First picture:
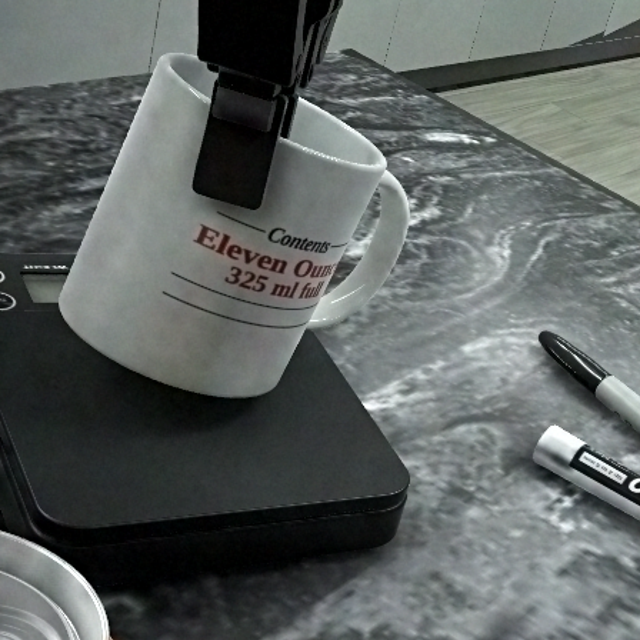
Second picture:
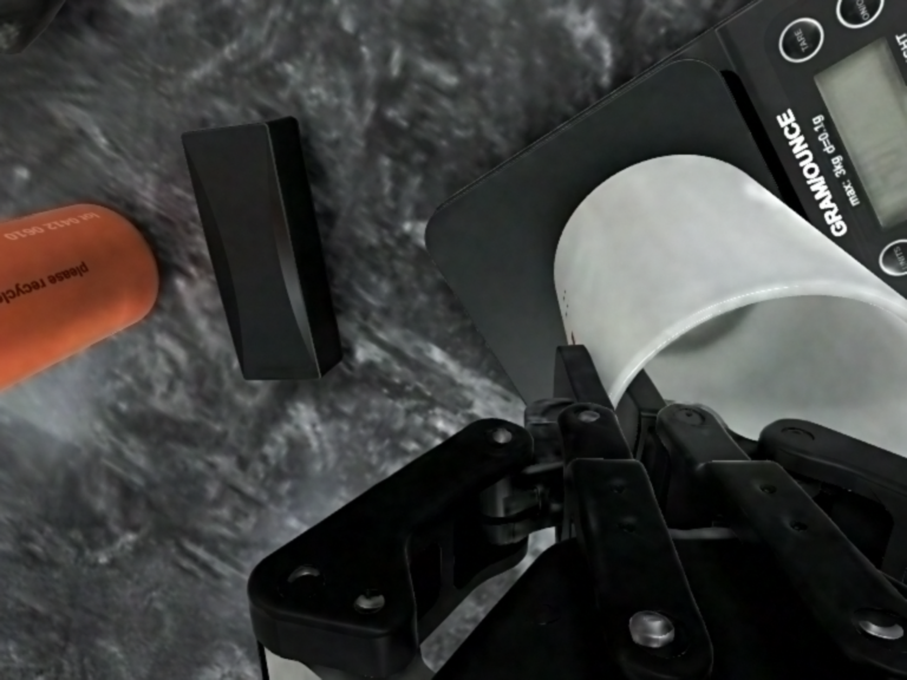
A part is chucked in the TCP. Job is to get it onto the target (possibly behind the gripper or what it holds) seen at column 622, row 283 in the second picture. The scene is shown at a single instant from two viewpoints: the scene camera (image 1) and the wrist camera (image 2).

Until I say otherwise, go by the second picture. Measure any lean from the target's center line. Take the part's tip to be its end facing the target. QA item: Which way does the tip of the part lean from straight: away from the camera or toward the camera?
The tip leans 13° toward the camera.

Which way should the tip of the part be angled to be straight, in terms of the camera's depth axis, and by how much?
Away from the camera, 13°
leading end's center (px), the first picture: (171, 341)

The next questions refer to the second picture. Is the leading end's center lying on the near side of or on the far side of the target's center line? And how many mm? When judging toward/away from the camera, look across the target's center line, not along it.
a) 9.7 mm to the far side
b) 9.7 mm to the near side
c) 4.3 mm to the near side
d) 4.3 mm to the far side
b

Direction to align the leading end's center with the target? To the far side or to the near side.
far side
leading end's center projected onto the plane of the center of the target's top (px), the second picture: (659, 251)
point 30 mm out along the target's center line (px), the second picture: (624, 307)

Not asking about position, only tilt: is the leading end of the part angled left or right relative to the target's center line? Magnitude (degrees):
left, 8°

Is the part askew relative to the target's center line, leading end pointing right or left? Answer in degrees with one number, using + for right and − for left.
-8
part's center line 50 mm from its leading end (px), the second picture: (705, 333)
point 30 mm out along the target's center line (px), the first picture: (207, 332)

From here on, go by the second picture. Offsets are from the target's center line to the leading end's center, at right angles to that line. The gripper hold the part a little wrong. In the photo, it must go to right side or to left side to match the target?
Left side
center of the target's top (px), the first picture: (193, 401)
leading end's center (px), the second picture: (662, 261)
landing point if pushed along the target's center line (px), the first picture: (165, 374)

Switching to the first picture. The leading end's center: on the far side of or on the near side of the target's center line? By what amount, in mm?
far side, 14.6 mm
